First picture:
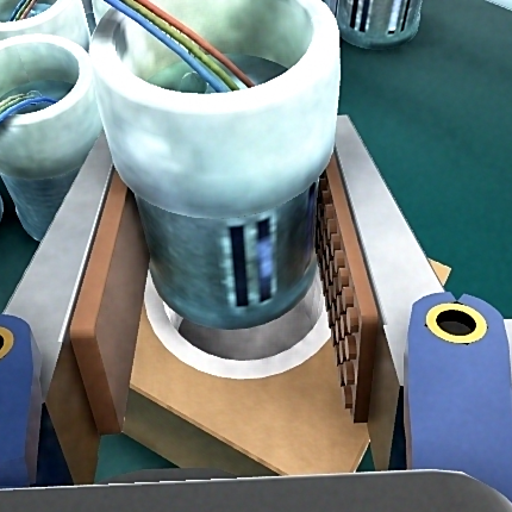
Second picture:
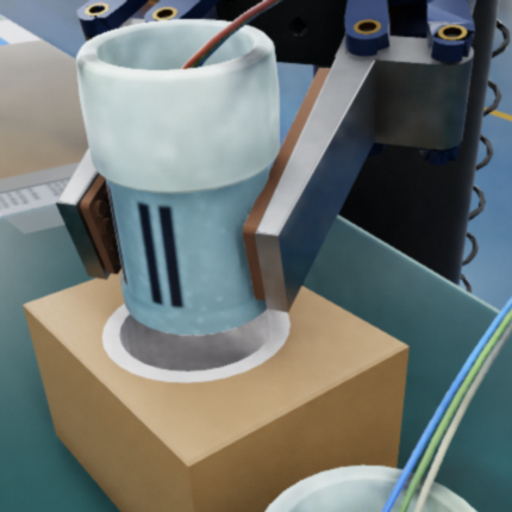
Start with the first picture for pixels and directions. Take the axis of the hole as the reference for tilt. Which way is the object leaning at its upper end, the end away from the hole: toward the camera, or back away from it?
Back away from it
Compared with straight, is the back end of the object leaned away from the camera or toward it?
Away from the camera
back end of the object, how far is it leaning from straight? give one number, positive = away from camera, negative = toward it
+4°
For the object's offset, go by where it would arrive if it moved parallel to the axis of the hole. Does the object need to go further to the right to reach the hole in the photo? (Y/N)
Y
